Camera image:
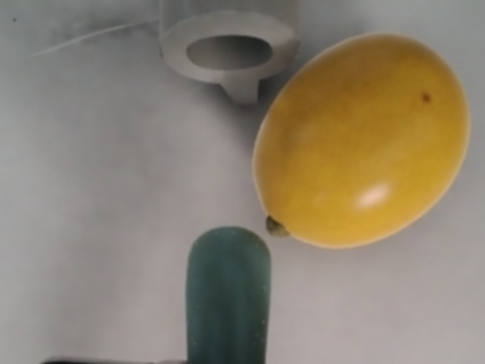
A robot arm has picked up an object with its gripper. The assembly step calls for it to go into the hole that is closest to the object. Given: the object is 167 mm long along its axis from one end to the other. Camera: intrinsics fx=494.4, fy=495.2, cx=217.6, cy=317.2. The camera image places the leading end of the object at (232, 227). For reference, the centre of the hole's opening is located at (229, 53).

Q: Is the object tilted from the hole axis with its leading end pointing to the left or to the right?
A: Right

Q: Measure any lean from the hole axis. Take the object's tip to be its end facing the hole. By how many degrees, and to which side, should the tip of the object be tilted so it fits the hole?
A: 4° to the left

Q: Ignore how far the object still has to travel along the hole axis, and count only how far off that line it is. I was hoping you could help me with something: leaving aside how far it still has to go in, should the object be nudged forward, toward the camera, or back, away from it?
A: back

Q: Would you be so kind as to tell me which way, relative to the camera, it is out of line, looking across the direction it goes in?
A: Toward the camera

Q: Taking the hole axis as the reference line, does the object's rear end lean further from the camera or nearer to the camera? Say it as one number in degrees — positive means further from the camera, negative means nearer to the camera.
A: -4

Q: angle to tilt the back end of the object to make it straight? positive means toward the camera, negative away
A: -4°
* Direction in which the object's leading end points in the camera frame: [0.06, -1.00, 0.03]
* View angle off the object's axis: 78 degrees
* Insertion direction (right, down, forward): [0.00, -1.00, -0.03]
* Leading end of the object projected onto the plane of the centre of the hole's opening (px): (232, 45)
